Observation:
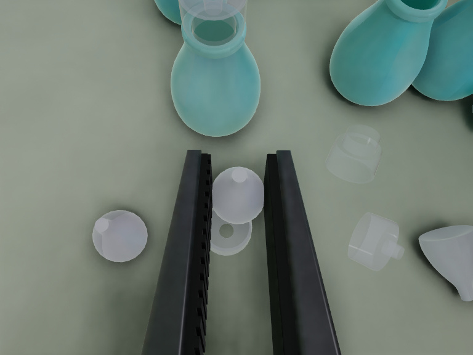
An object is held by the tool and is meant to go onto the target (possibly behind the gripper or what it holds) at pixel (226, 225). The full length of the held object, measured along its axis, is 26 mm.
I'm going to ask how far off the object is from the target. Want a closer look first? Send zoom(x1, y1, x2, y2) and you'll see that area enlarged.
zoom(160, 120, 340, 300)
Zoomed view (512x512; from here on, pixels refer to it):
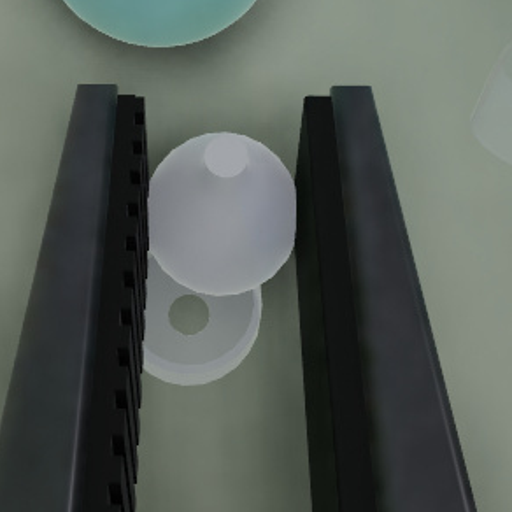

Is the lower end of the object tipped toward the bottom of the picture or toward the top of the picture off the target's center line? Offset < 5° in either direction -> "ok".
ok

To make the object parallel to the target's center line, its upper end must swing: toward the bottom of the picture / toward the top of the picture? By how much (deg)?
0°

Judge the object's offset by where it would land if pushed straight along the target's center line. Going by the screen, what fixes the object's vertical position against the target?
Bring it lower

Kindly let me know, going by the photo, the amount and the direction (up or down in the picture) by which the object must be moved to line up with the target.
Down, 9.0 mm

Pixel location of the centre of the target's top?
x=189, y=300

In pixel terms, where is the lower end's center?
x=220, y=221

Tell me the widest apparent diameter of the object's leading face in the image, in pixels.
153 px

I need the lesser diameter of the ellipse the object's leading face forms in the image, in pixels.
147 px

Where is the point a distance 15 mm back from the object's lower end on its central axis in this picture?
x=224, y=187

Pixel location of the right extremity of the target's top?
x=262, y=300

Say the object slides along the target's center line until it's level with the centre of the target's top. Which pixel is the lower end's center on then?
x=218, y=234

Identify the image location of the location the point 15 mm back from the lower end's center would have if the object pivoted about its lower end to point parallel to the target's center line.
x=225, y=187

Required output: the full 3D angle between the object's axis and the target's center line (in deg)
1°
